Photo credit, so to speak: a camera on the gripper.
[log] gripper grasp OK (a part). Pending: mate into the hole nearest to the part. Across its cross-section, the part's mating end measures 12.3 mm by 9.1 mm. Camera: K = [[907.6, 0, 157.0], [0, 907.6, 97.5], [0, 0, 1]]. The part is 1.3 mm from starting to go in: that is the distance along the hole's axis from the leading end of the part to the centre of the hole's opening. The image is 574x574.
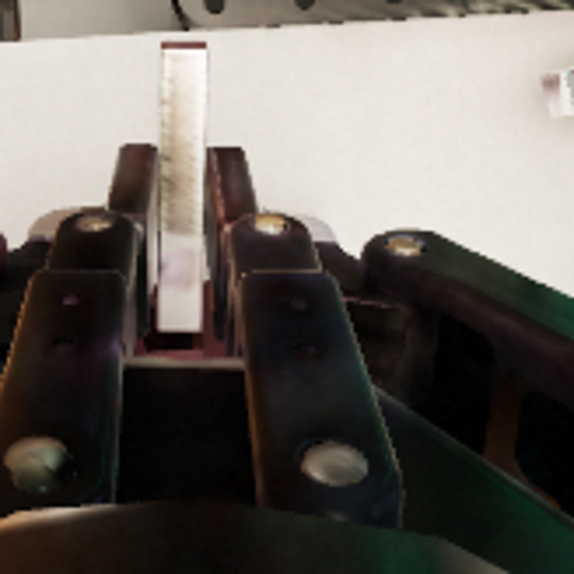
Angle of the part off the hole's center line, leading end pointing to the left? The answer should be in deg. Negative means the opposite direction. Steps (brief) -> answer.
Leading end at (178, 321)
50 mm back along its center line: (183, 81)
If it were straight, that would be at (182, 94)
The difference has a component of 1.0 px to the right
At about 5.3 px/mm, that's 1.0 / 5.3 = 0.2 mm
Its rear end leans asin(0.2 / 50) = 0° that way
So: 0

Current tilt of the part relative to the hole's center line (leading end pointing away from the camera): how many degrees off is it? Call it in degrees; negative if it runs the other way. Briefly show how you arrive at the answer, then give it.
Leading end at (178, 321)
50 mm back along its center line: (183, 81)
If it were straight, that would be at (182, 94)
The difference has a component of 17.8 px further from the camera
At about 1.95 px/mm, that's 17.8 / 1.95 = 9.1 mm
Its rear end leans asin(9.1 / 50) = 10° that way, so its leading end points nearer to the camera
So: -10

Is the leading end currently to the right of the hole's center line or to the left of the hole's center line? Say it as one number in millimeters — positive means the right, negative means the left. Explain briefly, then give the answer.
Leading end at (178, 321), hole at (170, 327)
Gap along the axis ≈ 1.3 mm
Pushed straight in, it lands at (178, 326)
Its miss has a component of 7.9 px to the right
Scale that way ≈ 4.87 px/mm
Offset = 7.9 / 4.87 = 1.6 mm
So: 1.6

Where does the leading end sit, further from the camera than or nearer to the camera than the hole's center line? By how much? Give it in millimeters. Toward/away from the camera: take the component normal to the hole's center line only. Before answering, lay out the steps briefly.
Leading end at (178, 321), hole at (170, 327)
Gap along the axis ≈ 1.3 mm
Pushed straight in, it lands at (178, 326)
Its miss has a component of 0.8 px further from the camera
Scale that way ≈ 2.98 px/mm
Offset = 0.8 / 2.98 = 0.3 mm
So: 0.3 mm further

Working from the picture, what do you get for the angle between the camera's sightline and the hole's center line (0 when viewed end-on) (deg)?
54

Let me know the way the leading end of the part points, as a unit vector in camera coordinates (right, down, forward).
[-0.01, 0.98, 0.20]

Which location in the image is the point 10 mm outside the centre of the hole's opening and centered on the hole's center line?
(171, 285)
